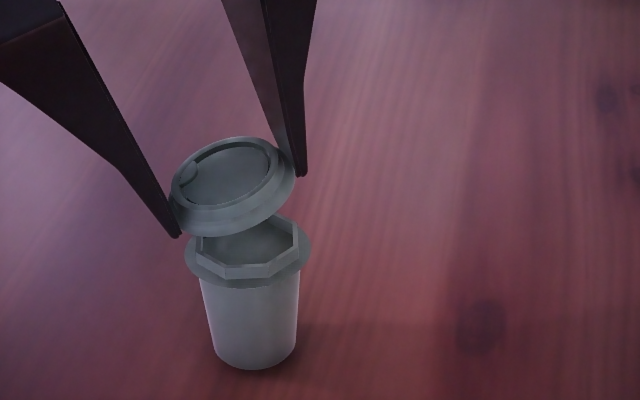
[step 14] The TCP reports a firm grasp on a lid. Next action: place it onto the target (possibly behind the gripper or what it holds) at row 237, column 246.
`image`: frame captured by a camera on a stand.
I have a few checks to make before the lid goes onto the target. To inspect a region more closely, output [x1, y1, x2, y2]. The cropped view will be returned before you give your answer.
[140, 130, 350, 340]
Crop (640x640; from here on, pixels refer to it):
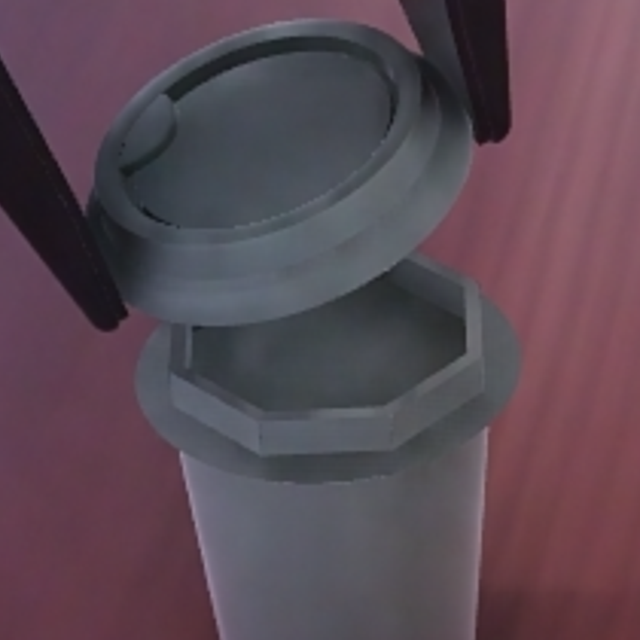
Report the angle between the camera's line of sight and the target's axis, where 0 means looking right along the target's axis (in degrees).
55 degrees
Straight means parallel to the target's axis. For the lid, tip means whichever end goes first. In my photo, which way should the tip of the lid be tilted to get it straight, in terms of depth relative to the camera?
Toward the camera
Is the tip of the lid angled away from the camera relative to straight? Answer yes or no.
yes
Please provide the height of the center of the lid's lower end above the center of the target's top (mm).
14.0 mm
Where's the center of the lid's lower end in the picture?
(282, 188)
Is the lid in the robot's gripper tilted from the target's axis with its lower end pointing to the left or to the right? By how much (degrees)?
Right, 15 degrees
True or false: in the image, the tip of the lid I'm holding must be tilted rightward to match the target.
False
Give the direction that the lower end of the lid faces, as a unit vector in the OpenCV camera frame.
[0.27, 0.74, 0.62]
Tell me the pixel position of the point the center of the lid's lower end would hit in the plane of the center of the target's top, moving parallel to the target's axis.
(292, 315)
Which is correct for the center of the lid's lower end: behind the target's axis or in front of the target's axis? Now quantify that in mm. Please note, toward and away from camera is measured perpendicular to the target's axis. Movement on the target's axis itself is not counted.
Behind, 2.1 mm
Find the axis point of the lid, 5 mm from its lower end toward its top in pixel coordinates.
(264, 146)
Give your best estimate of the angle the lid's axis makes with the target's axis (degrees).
15 degrees
